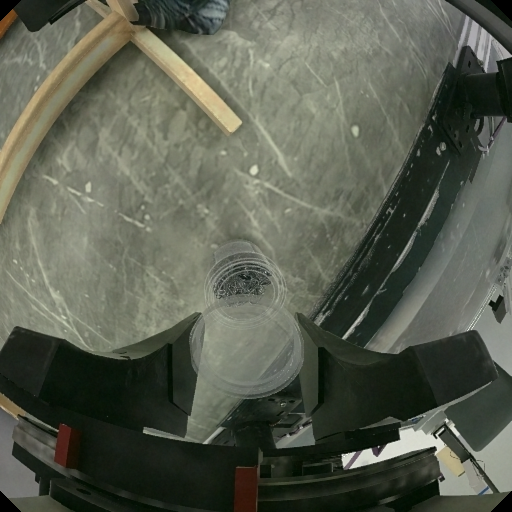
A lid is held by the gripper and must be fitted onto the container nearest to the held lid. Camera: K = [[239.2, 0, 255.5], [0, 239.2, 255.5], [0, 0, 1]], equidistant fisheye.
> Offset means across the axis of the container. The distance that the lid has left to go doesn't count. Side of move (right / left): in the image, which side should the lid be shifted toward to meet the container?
Right
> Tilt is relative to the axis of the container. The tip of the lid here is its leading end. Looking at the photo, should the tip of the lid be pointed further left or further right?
It should be pointed further left.
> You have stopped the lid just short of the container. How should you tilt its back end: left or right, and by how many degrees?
Right, 10°
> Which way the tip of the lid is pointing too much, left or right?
It points too much to the right.
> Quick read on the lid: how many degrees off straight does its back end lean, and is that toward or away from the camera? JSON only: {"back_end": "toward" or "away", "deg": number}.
{"back_end": "toward", "deg": 16}
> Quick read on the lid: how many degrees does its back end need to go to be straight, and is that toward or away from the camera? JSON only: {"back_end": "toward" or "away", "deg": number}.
{"back_end": "away", "deg": 16}
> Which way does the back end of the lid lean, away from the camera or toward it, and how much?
Toward the camera, 16 degrees.
